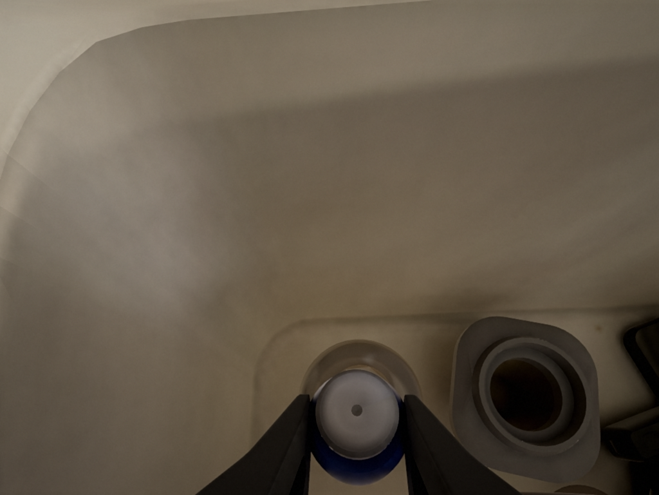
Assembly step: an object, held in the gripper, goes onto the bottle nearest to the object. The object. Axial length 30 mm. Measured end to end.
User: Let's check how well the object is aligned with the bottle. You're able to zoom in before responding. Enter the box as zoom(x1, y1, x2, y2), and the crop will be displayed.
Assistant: zoom(250, 285, 460, 495)
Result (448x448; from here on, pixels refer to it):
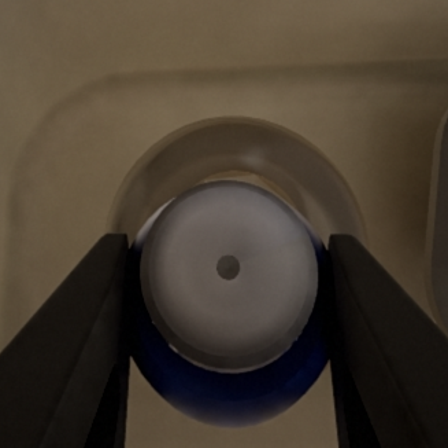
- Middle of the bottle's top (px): x=237, y=240
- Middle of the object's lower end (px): x=228, y=312
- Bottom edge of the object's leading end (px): x=231, y=428
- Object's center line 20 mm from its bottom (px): x=228, y=284
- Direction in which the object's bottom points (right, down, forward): [0.06, 0.53, 0.84]
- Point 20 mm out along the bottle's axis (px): x=239, y=234
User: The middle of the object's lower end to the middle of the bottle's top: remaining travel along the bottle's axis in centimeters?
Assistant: Unclear from nearly end-on: probably 1.30 to 2.90 cm. A look from the side would settle it.
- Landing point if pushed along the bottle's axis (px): x=228, y=307
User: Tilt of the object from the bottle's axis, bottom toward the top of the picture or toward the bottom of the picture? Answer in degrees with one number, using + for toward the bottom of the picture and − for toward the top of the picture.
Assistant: +10
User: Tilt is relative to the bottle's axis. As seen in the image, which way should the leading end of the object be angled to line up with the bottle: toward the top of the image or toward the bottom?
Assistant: top
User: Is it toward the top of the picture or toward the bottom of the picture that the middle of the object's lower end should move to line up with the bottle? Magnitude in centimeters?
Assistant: 0.98 cm up
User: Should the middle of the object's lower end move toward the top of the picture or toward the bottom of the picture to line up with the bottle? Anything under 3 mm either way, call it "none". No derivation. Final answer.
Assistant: Up
